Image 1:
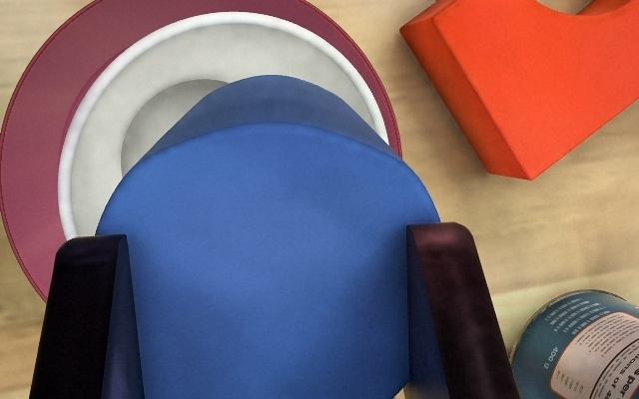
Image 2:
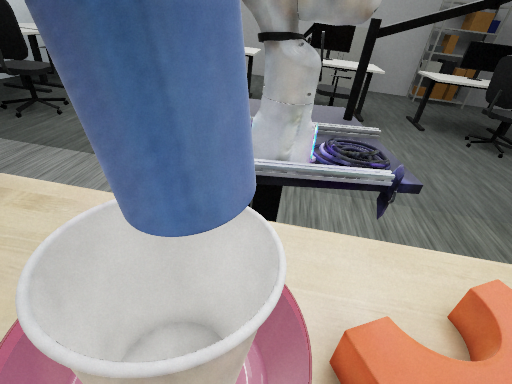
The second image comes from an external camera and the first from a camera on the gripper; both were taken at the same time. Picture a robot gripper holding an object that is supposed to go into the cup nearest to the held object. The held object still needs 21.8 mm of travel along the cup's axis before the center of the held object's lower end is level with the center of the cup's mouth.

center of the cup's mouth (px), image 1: x=232, y=180
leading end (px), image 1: x=272, y=164
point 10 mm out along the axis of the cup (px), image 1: x=237, y=184
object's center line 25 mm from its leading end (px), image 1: x=275, y=190
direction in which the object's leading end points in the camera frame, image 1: [-0.08, -0.23, 0.97]
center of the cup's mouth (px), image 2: x=168, y=249
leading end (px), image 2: x=191, y=191
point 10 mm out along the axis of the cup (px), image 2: x=167, y=226
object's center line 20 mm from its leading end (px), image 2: x=177, y=131
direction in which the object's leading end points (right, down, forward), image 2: [0.05, 0.80, 0.60]
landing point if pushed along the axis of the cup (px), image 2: x=191, y=244
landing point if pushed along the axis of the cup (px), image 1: x=257, y=159

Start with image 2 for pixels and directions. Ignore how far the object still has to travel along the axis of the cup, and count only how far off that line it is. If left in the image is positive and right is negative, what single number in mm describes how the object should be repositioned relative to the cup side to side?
+7.6 mm

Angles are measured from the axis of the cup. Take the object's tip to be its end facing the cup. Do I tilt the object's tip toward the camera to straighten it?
Yes.

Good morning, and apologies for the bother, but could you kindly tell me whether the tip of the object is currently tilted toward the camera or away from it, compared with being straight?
Away

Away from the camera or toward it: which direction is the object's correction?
Toward the camera.

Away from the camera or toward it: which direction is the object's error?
Away from the camera.
